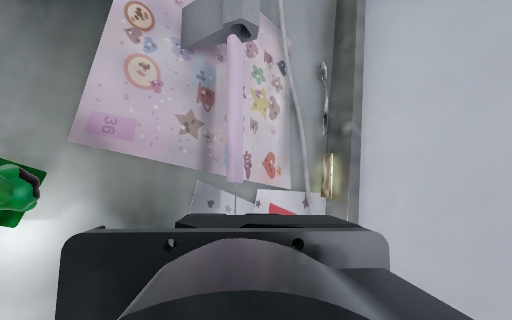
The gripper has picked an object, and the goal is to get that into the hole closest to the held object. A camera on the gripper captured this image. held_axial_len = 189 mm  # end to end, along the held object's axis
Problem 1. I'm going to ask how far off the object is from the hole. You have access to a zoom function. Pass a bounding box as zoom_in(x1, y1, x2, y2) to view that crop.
zoom_in(170, 0, 300, 130)
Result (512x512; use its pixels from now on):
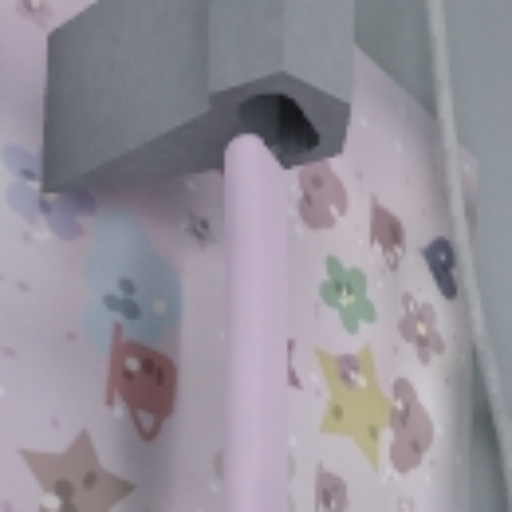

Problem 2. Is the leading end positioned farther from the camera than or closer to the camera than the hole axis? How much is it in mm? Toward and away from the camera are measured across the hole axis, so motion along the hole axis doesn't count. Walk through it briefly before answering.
Leading end at x=257, y=153, hole at x=279, y=125
Gap along the axis ≈ 7.7 mm
Pushed straight in, it lands at x=257, y=115
Its miss has a component of 8.9 px closer to the camera
Scale that way ≈ 3.38 px/mm
Offset = 8.9 / 3.38 = 2.6 mm
Final answer: Closer, 2.6 mm

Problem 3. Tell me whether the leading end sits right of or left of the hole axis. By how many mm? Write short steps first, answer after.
Leading end at x=257, y=153, hole at x=279, y=125
Gap along the axis ≈ 7.7 mm
Pushed straight in, it lands at x=257, y=115
Its miss has a component of 21.8 px left
Scale that way ≈ 5.2 px/mm
Offset = 21.8 / 5.2 = 4.2 mm
Final answer: Left, 4.2 mm

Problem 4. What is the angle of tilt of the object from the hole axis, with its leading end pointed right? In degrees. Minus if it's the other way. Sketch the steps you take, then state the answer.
Leading end at x=257, y=153
50 mm back along its center line: x=254, y=404
If it were straight, that would be at x=253, y=407
The difference has a component of 0.8 px right
At about 5.46 px/mm, that's 0.8 / 5.46 = 0.1 mm
Its rear end leans asin(0.1 / 50) = 0° that way
Final answer: 0
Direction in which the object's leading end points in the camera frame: [0.00, -0.99, 0.14]
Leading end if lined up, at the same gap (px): x=279, y=162
